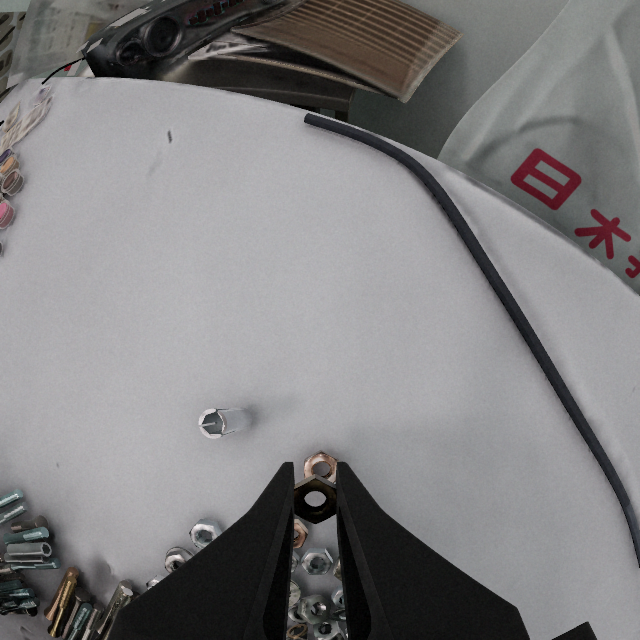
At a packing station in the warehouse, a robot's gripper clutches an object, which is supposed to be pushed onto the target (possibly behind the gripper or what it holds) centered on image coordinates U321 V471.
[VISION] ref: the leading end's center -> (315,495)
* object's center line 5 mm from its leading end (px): (315,500)

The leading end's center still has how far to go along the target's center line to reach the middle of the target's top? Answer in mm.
Unclear when looking along the axis: roughly 28 to 45 mm. A look from the side would help.

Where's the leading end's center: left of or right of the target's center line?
left

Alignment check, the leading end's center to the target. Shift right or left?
right

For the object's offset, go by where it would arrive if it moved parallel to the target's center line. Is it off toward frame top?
No
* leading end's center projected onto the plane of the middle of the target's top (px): (315,474)

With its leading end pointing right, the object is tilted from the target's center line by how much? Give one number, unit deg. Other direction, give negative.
0
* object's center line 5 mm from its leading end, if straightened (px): (315,500)
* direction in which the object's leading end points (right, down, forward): [-0.02, 0.22, 0.97]
